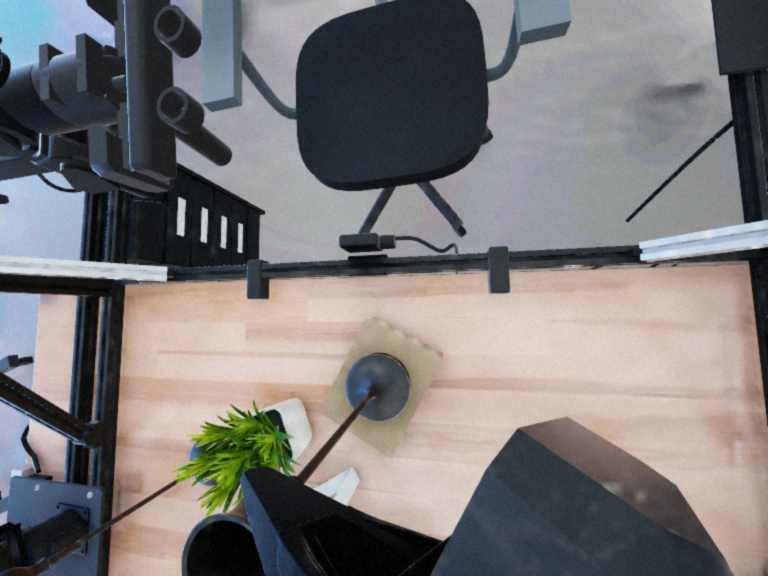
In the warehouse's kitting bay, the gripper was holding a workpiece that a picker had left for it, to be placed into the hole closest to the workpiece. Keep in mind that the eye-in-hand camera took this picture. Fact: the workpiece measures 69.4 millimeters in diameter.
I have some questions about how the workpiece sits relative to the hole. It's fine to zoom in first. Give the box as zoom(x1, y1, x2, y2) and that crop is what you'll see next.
zoom(250, 346, 480, 576)
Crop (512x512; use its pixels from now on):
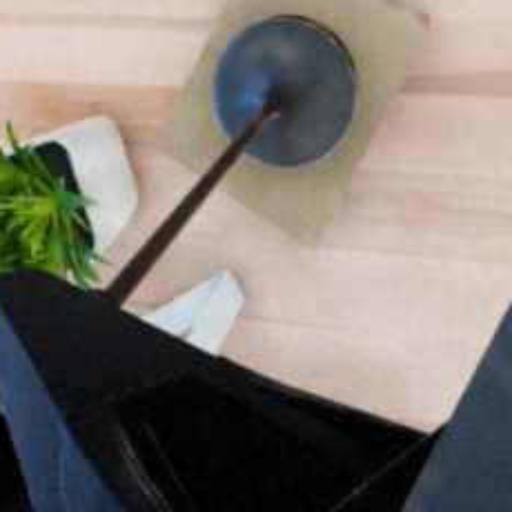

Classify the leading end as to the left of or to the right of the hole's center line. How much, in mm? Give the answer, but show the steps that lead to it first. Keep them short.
Leading end at x=283, y=90, hole at x=290, y=82
Gap along the axis ≈ 30.7 mm
Pushed straight in, it lands at x=297, y=76
Its miss has a component of 6.5 px to the right
Scale that way ≈ 1.86 px/mm
Offset = 6.5 / 1.86 = 3.5 mm
Answer: 3.5 mm right

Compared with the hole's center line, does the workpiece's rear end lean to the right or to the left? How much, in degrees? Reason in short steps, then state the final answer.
Leading end at x=283, y=90
50 mm back along its center line: x=258, y=121
If it were straight, that would be at x=256, y=120
The difference has a component of 2.5 px to the right
At about 2.38 px/mm, that's 2.5 / 2.38 = 1.1 mm
Its rear end leans asin(1.1 / 50) = 1° that way, so its leading end points to the left
Answer: 1° right
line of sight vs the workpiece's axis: 18°
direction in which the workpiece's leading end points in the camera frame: [0.18, 0.07, 0.98]
